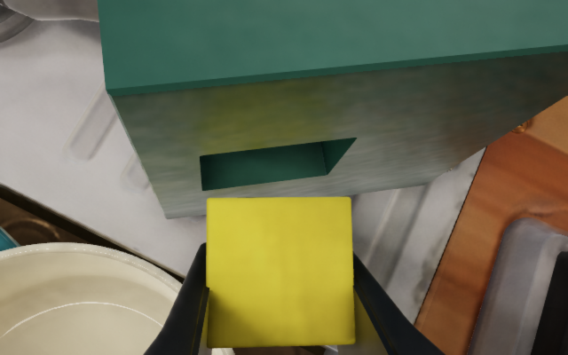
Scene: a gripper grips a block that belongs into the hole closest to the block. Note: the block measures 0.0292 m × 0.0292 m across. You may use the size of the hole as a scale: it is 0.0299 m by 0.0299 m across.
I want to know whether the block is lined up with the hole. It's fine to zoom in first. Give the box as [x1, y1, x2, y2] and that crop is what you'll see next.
[170, 25, 500, 355]
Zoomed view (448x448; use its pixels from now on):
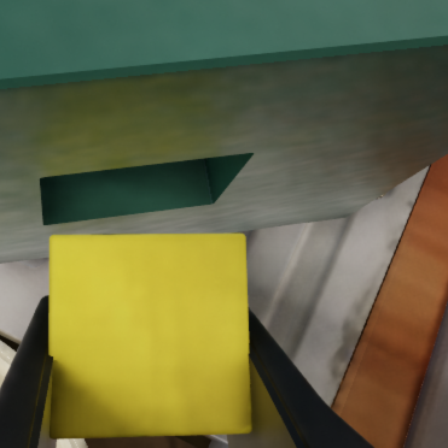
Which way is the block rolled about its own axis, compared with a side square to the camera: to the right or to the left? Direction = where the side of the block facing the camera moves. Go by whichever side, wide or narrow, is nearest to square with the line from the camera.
Right
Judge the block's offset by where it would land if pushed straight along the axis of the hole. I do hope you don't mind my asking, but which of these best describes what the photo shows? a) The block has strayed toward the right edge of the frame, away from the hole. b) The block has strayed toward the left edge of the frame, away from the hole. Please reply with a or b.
b
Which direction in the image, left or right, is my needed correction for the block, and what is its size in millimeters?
Right, 0.6 mm
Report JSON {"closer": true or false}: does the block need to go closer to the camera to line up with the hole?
{"closer": true}
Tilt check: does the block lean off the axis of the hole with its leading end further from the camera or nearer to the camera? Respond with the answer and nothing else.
Nearer
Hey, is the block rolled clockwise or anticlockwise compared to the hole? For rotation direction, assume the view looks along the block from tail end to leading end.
Anticlockwise
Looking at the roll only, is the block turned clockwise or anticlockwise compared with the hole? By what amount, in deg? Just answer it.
3° anticlockwise
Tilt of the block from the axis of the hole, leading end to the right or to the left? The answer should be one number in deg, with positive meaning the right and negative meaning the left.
8
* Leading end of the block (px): (142, 243)
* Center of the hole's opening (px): (138, 192)
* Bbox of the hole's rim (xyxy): [39, 152, 255, 225]
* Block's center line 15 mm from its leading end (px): (143, 334)
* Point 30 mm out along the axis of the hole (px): (169, 388)
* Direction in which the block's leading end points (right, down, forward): [-0.02, -0.99, 0.15]
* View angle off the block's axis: 84°
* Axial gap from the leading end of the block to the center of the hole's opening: 6.1 mm
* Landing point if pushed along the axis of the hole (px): (136, 207)
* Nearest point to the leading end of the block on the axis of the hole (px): (144, 231)
